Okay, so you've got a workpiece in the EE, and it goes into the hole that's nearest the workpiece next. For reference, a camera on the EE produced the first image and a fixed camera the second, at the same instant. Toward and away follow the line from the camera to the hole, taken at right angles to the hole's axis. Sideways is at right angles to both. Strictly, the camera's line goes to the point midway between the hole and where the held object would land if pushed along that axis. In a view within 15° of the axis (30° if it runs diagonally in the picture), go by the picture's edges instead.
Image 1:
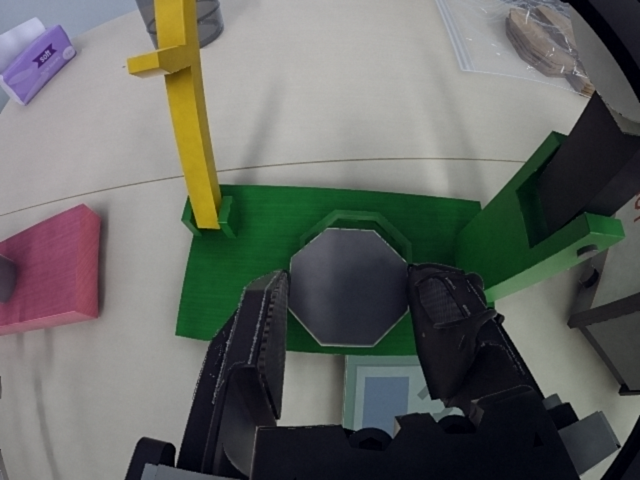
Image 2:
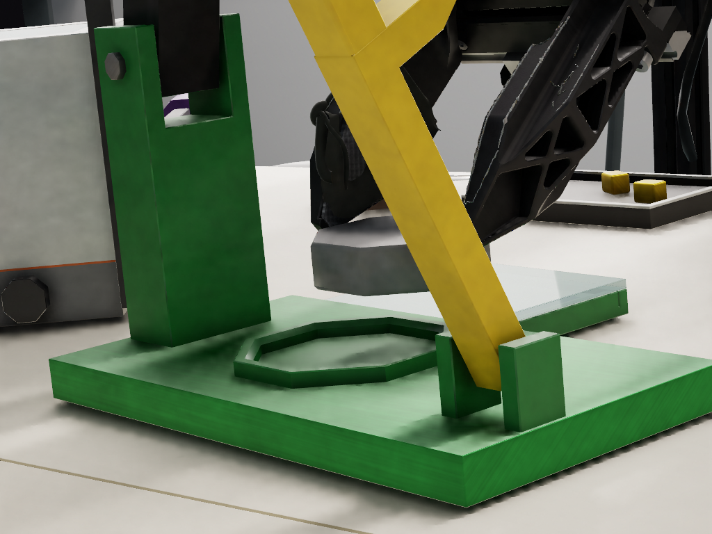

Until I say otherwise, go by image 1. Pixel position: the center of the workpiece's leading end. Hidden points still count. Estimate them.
(347, 291)

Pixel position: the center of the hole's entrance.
(356, 262)

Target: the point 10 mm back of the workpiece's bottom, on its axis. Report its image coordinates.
(349, 285)

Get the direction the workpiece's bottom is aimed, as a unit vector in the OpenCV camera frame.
[0.00, 0.38, 0.93]

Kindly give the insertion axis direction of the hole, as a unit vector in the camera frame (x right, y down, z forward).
[0.00, 0.38, 0.92]

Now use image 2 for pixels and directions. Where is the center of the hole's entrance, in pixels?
(346, 341)

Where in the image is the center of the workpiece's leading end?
(404, 275)

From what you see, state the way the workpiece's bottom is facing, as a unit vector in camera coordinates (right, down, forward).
[0.09, 0.98, 0.19]

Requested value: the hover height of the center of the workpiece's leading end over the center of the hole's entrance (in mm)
14

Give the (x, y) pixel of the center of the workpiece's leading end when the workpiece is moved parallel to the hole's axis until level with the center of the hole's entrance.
(409, 329)

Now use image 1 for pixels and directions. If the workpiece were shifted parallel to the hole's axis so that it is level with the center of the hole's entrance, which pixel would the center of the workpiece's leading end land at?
(344, 297)

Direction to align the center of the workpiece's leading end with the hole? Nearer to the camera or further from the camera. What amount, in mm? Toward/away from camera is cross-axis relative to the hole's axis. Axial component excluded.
17 mm further

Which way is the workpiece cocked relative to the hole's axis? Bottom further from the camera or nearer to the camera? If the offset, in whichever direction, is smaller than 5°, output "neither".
neither
